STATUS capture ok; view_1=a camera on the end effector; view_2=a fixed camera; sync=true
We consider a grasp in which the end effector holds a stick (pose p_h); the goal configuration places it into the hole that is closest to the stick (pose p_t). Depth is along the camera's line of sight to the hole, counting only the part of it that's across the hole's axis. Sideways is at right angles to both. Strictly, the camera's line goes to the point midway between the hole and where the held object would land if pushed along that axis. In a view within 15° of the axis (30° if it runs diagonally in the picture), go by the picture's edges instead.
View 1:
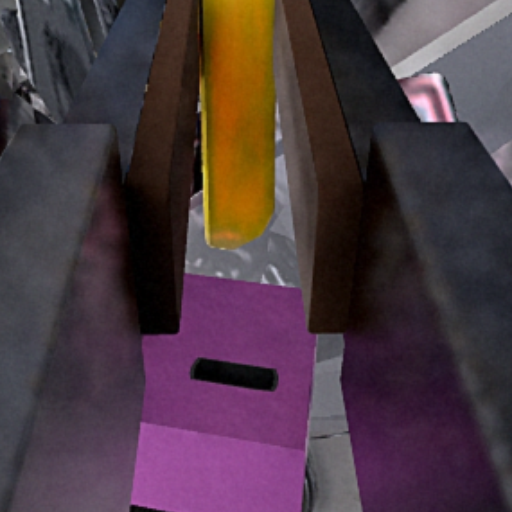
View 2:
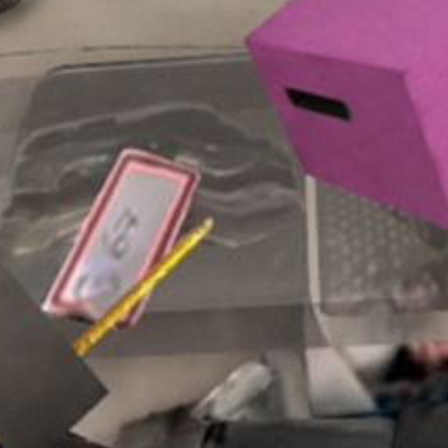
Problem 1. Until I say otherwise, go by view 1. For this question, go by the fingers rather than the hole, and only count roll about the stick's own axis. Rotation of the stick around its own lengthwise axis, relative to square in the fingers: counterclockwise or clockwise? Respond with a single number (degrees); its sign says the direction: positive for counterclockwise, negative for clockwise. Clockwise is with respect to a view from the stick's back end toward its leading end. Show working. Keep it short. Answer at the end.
Across its leading end, its midline runs from (216, 254) to (260, 240)
Square in the fingers, that would run from (215, 247) to (262, 246)
So it's rolled about 23° counterclockwise
=> 23

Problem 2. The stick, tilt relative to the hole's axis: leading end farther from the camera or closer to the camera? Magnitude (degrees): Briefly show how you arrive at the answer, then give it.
If it were straight, the stick would be seen about 45° from end-on
It's seen about 46° from end-on
Its back end leans 46 - 45 = 1° farther from the camera, so its leading end points closer to the camera
=> closer, 1°

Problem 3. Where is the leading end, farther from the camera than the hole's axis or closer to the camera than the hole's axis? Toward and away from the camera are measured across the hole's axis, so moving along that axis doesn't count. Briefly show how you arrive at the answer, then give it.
View 1: leading end at (239, 247), hole at (234, 374)
View 2: leading end at (210, 220), hole at (316, 103)
Let g be the gap along the axis, d the offset away from view 1's camera, and s the offset to the right in view 1
s ≈ 1.6 mm
In view 1 it looks 19.2 mm out along the axis: 0.56 g + 0.83 d - 0.01 s = 19.2
In view 2 it looks 26.6 mm out along the axis: 0.88 g + 0.2 d + 0.43 s = 26.6
Solving: g = 28.6 mm, d = 3.9 mm
=> farther

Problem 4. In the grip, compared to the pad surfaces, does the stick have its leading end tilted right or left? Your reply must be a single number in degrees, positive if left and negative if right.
0

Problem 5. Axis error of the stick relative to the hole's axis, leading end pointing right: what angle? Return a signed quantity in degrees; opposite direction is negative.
-1

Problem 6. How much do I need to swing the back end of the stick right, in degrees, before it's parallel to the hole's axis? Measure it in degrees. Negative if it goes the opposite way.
-1

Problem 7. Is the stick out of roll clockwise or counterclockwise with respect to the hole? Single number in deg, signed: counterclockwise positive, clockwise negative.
34

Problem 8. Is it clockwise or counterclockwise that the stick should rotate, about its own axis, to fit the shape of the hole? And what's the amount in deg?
clockwise, 34°
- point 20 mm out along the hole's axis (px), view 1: (231, 301)
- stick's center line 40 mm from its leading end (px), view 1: (237, 24)
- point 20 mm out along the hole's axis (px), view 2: (238, 173)
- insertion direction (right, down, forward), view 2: [0.74, -0.61, 0.28]
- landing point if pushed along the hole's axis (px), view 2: (321, 119)
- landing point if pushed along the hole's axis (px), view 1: (241, 356)
